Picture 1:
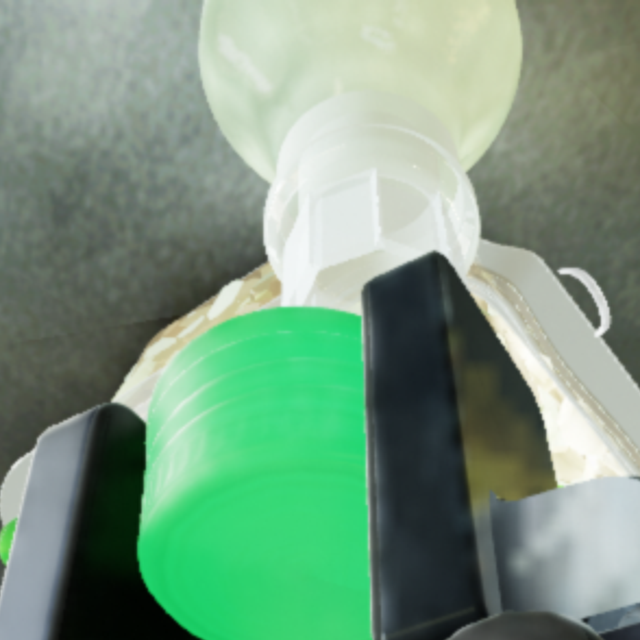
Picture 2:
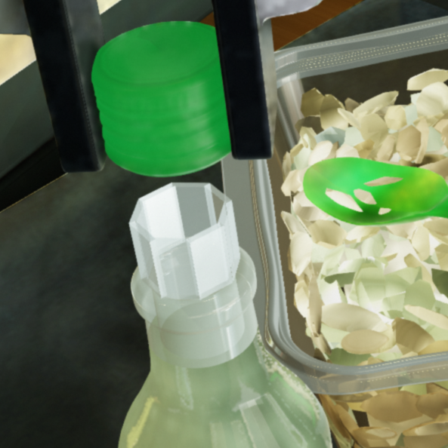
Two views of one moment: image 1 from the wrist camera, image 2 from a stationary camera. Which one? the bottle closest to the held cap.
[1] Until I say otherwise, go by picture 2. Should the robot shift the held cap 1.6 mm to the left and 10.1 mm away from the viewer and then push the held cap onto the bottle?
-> Not yet. Tilt the held cap's rear end 2.5° toward the viewer, pivoting on its leading end. Then make that move, and push it straight on.
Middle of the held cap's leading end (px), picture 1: [298, 411]
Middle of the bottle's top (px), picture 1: [377, 319]
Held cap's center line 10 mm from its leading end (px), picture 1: [301, 494]
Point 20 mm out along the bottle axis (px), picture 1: [385, 445]
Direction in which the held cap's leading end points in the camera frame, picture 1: [-0.08, -0.67, 0.74]
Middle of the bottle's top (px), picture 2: [180, 211]
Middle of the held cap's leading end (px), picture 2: [176, 141]
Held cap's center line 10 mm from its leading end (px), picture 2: [167, 92]
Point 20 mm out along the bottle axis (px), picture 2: [164, 126]
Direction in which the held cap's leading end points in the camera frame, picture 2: [0.15, 0.79, 0.60]
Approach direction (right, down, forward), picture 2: [0.14, 0.76, 0.63]
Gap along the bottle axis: 22.8 mm
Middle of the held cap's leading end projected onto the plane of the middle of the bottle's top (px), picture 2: [194, 241]
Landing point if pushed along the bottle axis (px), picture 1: [302, 267]
